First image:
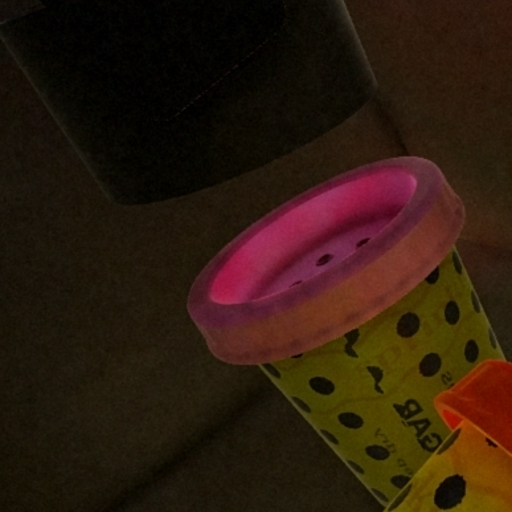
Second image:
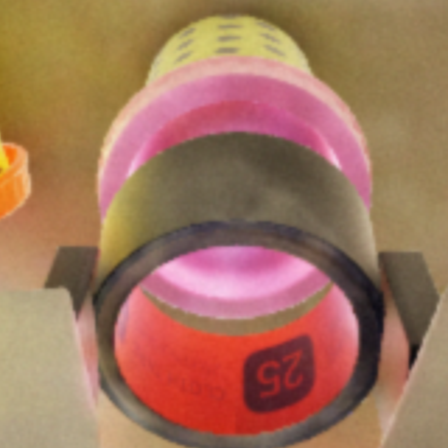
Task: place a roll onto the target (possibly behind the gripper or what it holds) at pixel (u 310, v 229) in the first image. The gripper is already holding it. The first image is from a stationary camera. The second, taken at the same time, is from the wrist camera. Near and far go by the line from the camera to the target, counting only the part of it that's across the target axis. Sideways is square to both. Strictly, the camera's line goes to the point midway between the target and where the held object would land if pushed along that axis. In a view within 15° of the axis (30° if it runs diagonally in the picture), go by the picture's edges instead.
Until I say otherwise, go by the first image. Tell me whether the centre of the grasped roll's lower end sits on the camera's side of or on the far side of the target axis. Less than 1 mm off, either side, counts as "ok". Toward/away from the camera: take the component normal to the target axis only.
ok
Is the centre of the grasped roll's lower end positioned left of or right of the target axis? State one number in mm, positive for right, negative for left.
-0.8
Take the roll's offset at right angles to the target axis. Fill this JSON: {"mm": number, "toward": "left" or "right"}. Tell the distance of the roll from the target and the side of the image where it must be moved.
{"mm": 0.8, "toward": "right"}
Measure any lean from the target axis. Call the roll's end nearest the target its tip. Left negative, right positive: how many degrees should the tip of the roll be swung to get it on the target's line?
5°
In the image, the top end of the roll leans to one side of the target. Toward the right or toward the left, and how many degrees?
Toward the right, 5°
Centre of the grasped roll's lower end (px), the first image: (246,138)
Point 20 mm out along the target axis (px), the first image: (241,122)
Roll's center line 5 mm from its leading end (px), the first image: (229,107)
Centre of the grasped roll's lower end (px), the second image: (235,250)
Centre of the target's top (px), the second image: (233,207)
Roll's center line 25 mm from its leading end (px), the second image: (235,342)
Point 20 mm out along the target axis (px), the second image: (235,260)
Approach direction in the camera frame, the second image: [0.06, -0.54, 0.84]
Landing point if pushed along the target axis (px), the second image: (233,203)
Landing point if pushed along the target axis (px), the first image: (306,232)
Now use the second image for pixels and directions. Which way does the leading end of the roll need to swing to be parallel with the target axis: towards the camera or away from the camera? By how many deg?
Away, 5 degrees
